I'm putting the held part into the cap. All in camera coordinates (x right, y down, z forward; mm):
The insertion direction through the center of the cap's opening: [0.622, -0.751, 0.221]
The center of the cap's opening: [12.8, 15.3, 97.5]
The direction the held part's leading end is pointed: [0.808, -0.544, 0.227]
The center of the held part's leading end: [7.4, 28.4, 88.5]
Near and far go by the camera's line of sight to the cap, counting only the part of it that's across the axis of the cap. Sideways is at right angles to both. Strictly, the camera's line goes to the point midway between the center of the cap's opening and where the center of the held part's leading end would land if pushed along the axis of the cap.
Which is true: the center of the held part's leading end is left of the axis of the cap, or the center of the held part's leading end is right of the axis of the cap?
right

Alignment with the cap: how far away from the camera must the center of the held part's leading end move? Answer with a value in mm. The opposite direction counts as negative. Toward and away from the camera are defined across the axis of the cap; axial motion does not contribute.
4.7

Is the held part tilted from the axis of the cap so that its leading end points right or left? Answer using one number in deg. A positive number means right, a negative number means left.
15

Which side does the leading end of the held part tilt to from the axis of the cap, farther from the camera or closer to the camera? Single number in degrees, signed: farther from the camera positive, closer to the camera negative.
5
